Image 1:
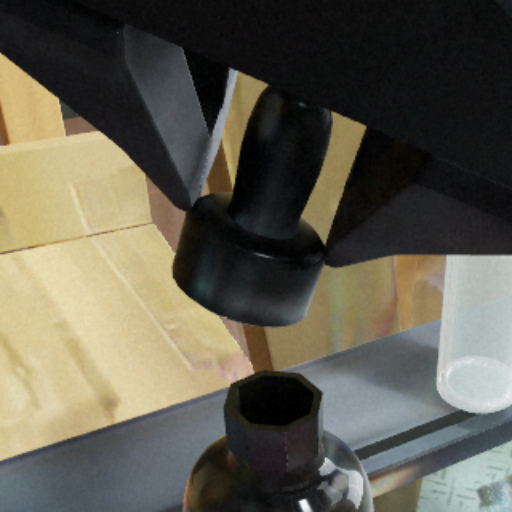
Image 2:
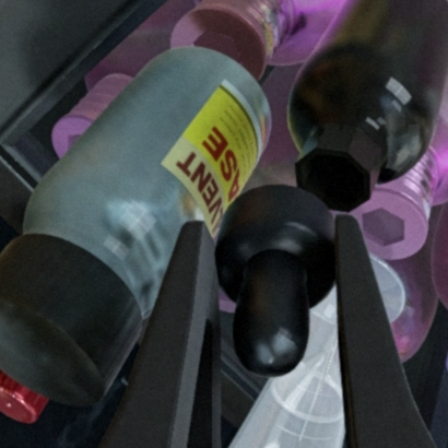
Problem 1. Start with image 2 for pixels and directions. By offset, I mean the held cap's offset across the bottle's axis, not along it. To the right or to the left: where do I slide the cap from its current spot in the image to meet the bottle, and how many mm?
To the right, 5.3 mm
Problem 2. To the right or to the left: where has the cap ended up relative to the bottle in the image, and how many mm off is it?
To the left, 5.3 mm
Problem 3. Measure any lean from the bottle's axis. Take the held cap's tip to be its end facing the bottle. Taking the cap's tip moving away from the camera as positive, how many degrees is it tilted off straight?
15°
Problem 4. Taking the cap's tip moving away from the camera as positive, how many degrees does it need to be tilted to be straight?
-15°
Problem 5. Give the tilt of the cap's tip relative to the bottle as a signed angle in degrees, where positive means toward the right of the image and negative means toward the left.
-12°
